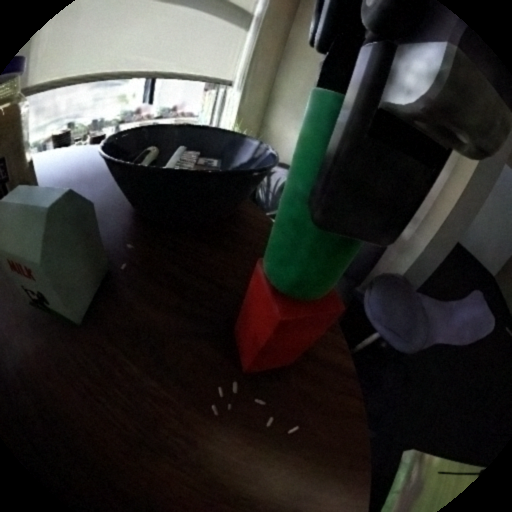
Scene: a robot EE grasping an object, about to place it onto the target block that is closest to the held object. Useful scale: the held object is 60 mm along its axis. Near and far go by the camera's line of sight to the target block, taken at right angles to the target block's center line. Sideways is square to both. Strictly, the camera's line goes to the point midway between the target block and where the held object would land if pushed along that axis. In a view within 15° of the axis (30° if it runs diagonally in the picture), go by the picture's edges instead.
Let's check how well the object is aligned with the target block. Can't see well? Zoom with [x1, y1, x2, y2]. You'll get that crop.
[230, 190, 390, 350]
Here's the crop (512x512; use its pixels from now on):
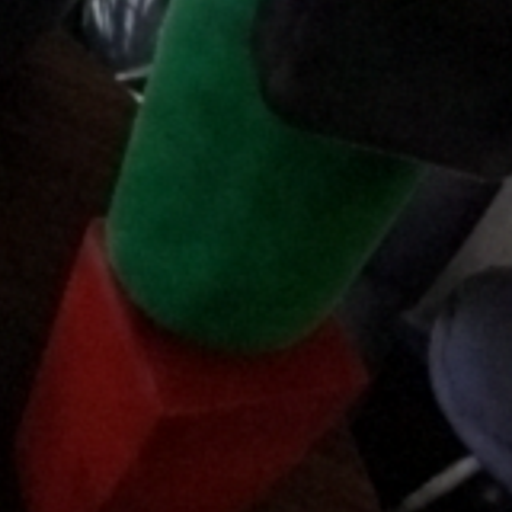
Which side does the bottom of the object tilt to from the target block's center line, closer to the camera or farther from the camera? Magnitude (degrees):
farther, 7°
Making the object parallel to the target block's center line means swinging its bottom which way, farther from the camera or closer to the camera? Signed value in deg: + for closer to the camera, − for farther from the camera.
7
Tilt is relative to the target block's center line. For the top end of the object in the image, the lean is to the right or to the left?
left
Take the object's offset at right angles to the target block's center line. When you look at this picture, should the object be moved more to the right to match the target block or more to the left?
right
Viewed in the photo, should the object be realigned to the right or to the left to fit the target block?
Right
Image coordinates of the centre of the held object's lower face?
(223, 251)
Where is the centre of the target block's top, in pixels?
(232, 298)
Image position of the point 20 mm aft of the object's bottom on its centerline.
(281, 123)
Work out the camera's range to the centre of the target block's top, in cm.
8.3 cm
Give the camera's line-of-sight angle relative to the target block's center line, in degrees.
48°
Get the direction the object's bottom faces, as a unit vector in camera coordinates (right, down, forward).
[-0.15, 0.67, 0.72]
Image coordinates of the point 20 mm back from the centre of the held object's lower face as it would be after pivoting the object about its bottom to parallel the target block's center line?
(293, 116)
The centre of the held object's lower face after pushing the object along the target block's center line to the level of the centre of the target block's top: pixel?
(211, 273)
